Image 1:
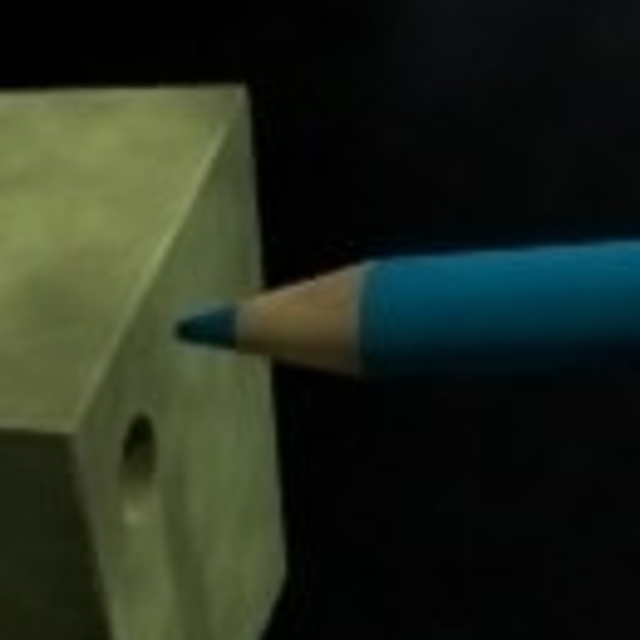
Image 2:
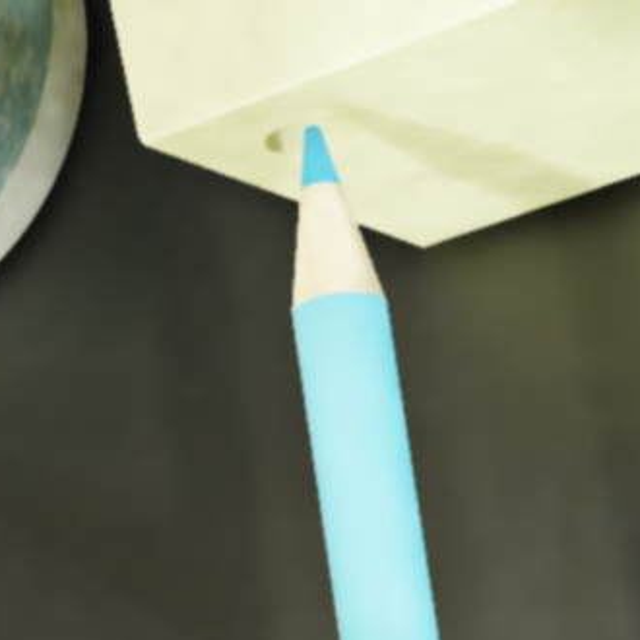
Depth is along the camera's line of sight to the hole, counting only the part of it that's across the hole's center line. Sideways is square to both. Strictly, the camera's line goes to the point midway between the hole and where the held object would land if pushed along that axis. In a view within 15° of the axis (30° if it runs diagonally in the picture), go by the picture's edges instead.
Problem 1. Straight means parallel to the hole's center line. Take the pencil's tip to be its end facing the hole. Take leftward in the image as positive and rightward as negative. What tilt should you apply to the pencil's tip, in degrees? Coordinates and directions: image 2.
3°
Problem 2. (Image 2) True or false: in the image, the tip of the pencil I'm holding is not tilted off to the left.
True
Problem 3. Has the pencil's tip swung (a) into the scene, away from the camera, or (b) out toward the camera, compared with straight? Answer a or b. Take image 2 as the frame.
a
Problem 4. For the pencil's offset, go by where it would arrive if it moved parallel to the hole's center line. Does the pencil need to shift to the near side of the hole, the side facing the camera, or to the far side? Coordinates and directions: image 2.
far
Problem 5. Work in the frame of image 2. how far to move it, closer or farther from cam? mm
farther, 9.3 mm
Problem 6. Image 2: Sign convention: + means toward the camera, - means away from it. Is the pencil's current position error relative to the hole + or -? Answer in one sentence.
The error is +.
